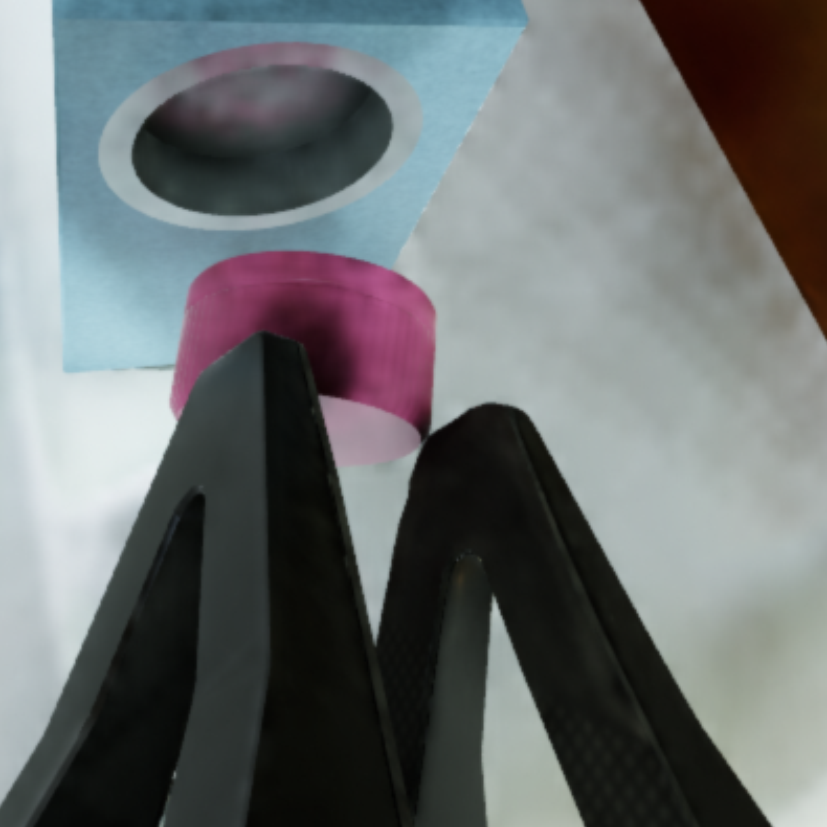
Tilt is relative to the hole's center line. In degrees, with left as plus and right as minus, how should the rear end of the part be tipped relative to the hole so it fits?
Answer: -15°
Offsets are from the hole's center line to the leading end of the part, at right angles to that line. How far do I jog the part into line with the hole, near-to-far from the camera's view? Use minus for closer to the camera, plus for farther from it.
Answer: -14 mm
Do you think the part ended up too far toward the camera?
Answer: No
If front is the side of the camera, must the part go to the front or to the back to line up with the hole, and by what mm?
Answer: To the front, 14 mm.
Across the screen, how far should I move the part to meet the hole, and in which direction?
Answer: 2 mm to the left
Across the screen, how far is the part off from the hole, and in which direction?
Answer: 2 mm to the right
